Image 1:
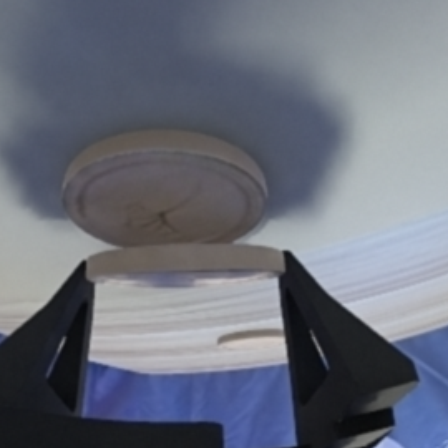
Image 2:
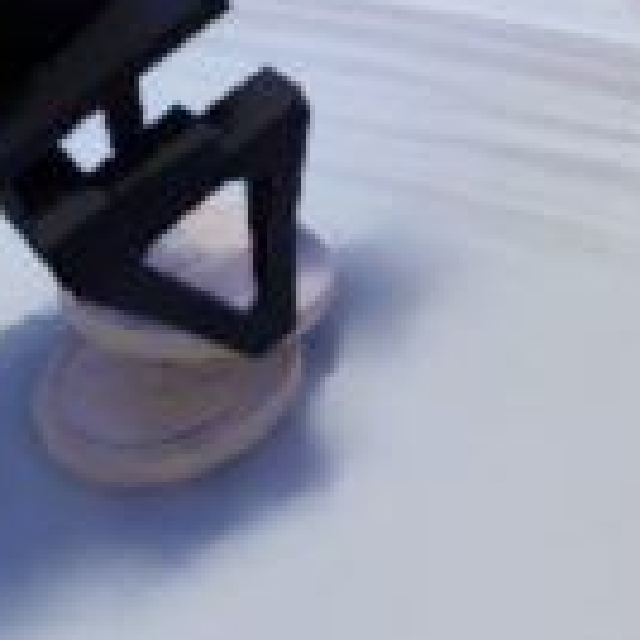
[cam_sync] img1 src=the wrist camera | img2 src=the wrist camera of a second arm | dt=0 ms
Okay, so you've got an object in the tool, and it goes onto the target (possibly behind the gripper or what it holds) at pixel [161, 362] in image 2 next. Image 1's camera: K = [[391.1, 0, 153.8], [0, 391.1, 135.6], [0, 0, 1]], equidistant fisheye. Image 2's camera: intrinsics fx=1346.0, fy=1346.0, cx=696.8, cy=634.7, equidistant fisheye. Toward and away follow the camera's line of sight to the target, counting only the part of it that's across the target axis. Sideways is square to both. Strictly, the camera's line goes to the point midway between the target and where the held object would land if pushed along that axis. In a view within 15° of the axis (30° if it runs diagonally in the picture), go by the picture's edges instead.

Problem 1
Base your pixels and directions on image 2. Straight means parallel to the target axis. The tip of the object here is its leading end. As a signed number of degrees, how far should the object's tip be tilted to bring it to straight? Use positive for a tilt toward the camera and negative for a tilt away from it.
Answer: -6°
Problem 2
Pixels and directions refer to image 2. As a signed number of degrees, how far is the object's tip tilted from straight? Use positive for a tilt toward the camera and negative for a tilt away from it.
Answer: +6°
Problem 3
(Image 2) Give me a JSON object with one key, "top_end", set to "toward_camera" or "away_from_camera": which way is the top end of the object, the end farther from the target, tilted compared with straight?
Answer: {"top_end": "away_from_camera"}
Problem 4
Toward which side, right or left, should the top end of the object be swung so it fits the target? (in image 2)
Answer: left
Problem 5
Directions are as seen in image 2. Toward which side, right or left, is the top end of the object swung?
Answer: right
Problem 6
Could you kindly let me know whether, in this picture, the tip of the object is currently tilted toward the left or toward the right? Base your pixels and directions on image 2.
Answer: The tip is tilted toward the left.
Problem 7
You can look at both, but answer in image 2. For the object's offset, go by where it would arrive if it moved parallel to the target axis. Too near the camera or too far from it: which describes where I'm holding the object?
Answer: Too far from it.
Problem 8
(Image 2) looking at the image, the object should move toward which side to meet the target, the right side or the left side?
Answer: the left side
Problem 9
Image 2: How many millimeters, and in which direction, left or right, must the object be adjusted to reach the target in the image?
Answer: 15.1 mm, left
